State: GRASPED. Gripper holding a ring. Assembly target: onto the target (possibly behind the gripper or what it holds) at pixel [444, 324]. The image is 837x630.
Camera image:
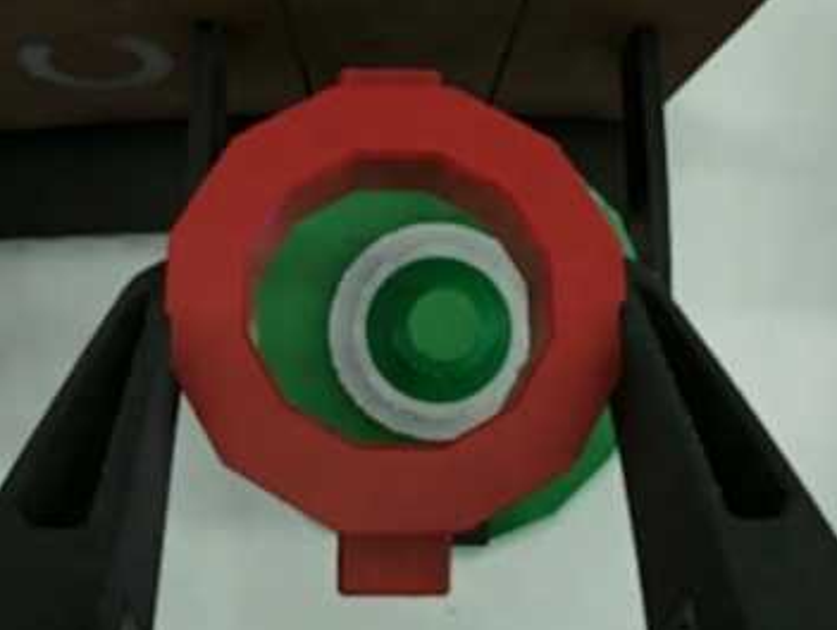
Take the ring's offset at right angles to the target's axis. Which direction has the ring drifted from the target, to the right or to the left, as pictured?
It has drifted to the left.
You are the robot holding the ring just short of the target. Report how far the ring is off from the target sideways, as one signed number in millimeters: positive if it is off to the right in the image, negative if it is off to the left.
-10 mm
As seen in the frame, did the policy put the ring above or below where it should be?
Below
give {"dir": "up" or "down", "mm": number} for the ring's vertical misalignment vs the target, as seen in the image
{"dir": "down", "mm": 2}
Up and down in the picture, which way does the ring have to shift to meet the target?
Up
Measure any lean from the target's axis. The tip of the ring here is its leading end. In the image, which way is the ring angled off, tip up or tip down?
Tip down
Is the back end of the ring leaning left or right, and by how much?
Right, 3°
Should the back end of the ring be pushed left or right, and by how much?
Left, 3°
